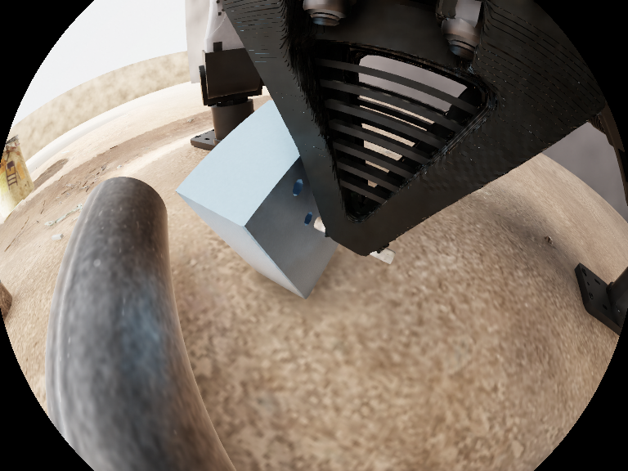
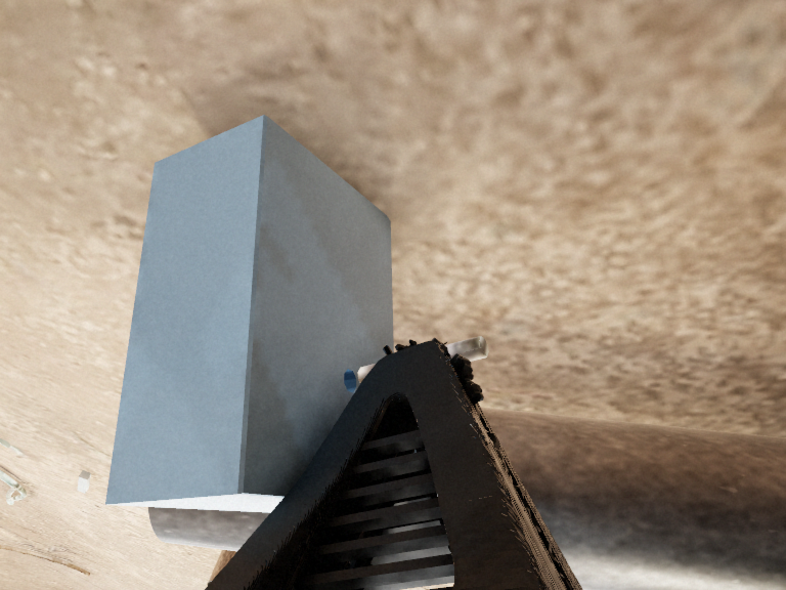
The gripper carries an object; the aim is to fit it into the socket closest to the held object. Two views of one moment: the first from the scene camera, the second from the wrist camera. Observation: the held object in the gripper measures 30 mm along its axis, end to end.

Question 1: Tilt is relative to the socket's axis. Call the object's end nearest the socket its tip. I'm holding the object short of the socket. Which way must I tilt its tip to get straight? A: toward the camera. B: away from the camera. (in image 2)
B
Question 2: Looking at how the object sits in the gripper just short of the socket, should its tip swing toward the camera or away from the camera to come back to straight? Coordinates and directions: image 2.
Its tip should swing 2° away from the camera.
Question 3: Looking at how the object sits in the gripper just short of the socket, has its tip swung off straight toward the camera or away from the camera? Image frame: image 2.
Its tip has swung 2° toward the camera.
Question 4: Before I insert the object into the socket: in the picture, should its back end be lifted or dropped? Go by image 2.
Dropped
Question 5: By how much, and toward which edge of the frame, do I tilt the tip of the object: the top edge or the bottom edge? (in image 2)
4° toward the top edge
